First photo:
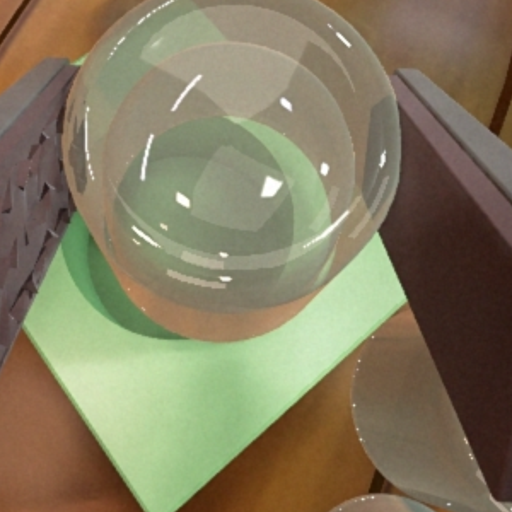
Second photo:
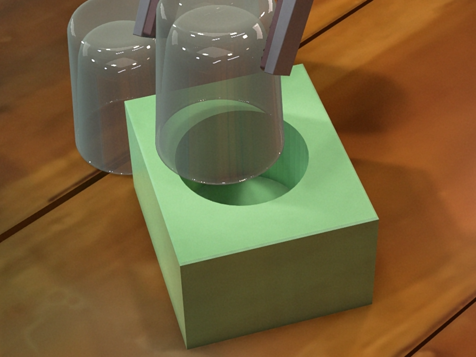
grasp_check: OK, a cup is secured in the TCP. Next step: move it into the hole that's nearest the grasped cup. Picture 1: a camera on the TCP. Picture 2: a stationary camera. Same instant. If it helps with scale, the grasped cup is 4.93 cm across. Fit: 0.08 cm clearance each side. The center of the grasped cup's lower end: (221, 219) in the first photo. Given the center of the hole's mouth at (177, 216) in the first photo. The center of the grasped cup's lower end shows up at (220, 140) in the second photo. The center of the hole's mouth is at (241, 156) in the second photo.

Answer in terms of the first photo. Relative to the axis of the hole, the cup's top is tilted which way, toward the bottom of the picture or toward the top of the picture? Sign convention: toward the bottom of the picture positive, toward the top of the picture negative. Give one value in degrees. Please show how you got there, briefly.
Leading end at (221, 219)
50 mm back along its center line: (229, 154)
If it were straight, that would be at (230, 144)
The difference has a component of 10.2 px toward the bottom of the picture
At about 6.71 px/mm, that's 10.2 / 6.71 = 1.5 mm
Its top leans asin(1.5 / 50) = 2° that way, so its leading end points toward the top of the picture
Answer: +2
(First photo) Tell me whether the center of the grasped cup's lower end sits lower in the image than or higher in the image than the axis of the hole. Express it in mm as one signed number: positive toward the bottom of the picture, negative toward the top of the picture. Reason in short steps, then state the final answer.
Leading end at (221, 219), hole at (177, 216)
Gap along the axis ≈ 3.6 mm
Pushed straight in, it lands at (221, 223)
Its miss has a component of 6.6 px toward the bottom of the picture
Scale that way ≈ 4.54 px/mm
Offset = 6.6 / 4.54 = 1.5 mm
Answer: +1.5
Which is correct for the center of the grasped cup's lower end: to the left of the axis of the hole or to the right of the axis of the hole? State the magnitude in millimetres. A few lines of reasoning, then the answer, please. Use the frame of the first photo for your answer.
Leading end at (221, 219), hole at (177, 216)
Gap along the axis ≈ 3.6 mm
Pushed straight in, it lands at (221, 223)
Its miss has a component of 43.8 px to the right
Scale that way ≈ 4.59 px/mm
Offset = 43.8 / 4.59 = 9.5 mm
Answer: right, 9.5 mm
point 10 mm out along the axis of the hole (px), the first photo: (175, 205)
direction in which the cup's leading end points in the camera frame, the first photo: [-0.03, 0.33, 0.94]
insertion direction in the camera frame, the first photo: [-0.03, 0.36, 0.93]
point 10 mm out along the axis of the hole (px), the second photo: (241, 137)
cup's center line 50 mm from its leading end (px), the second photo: (217, 37)
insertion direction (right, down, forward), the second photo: [0.02, 0.69, 0.72]
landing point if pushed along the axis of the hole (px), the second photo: (220, 147)
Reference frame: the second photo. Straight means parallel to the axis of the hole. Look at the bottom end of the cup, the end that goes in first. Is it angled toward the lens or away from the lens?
toward
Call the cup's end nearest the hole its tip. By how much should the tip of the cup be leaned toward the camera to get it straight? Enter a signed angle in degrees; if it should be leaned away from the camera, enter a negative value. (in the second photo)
-2°
